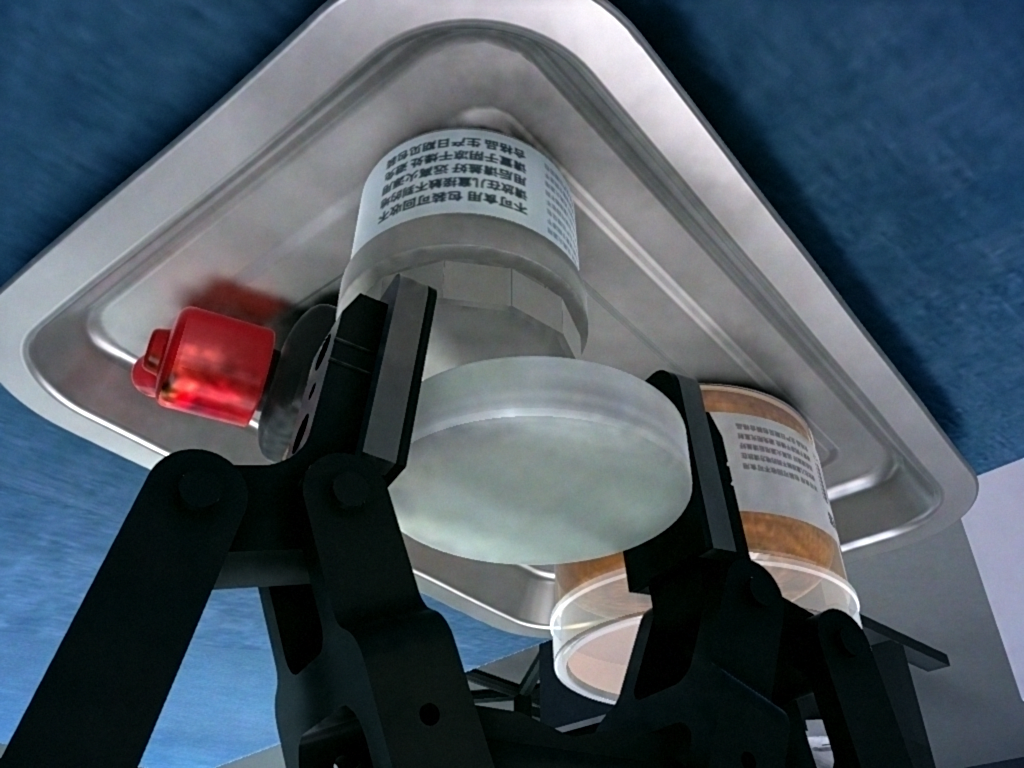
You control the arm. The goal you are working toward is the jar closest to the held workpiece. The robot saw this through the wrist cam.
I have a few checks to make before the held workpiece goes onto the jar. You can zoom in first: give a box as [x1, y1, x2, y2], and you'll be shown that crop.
[220, 10, 840, 630]
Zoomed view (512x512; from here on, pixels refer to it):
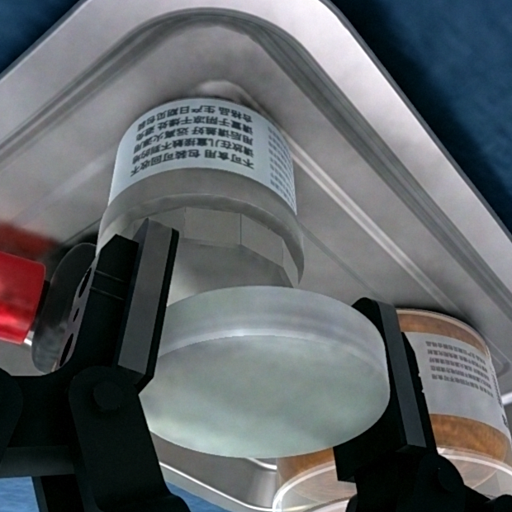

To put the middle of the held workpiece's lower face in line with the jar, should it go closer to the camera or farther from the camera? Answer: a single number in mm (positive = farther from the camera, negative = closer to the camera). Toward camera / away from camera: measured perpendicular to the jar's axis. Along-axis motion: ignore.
7.2

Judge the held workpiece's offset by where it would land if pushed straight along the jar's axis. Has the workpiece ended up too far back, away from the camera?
No

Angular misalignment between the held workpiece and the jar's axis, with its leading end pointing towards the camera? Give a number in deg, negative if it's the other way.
1

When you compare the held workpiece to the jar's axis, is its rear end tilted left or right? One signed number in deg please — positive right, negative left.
0

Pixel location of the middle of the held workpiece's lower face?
[257, 360]

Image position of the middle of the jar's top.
[198, 304]

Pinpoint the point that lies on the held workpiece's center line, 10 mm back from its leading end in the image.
[257, 402]

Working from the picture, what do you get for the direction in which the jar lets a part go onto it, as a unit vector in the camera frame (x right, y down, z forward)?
[0.00, -0.81, 0.59]

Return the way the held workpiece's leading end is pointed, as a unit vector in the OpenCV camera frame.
[0.01, -0.82, 0.58]

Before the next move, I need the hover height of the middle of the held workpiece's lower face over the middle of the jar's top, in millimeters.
19.4 mm

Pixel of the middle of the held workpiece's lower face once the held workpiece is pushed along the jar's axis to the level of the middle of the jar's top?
[256, 286]
